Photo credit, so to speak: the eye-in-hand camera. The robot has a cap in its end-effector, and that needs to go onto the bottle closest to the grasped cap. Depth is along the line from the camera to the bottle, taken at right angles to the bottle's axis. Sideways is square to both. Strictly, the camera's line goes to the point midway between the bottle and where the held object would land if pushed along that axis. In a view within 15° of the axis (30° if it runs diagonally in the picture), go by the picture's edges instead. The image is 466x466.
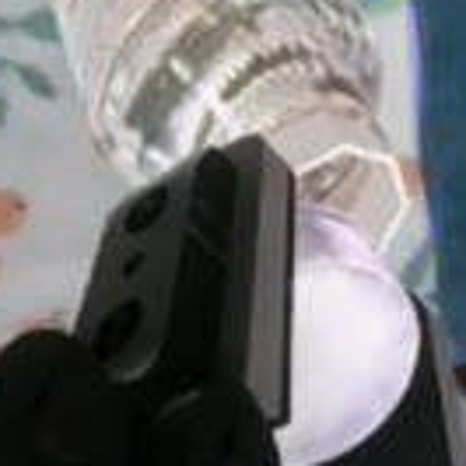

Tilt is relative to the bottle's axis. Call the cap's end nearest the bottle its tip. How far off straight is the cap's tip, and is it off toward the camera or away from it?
6°, away from the camera
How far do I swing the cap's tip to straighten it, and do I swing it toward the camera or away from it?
6°, toward the camera
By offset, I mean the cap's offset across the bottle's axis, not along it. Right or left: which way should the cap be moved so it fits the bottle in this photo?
right
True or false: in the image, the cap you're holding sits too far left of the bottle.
True
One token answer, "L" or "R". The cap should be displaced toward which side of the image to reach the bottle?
R
